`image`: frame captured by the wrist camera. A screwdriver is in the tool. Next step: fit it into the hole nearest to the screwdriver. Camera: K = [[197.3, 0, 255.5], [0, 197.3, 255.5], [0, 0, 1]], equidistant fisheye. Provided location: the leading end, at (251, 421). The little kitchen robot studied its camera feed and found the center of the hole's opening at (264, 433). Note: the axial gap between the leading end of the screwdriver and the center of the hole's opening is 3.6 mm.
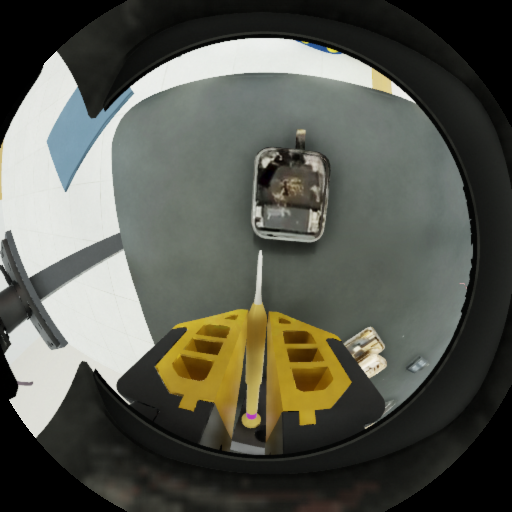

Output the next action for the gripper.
Swing the screwdriver's back end 7 deg right and 9 deg towards the camera, pivoting on its leading end. Move the screwdriver 13.1 mm right and 5.1 mm towards the camera. Then guide it straight in.
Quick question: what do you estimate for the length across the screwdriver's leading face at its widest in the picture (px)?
19
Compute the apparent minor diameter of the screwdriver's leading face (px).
14
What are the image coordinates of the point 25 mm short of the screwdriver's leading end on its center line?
(252, 403)
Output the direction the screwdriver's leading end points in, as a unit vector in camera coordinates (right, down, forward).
[-0.04, 0.98, 0.19]
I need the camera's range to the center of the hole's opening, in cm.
16.6 cm
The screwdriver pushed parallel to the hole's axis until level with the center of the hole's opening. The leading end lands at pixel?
(250, 422)
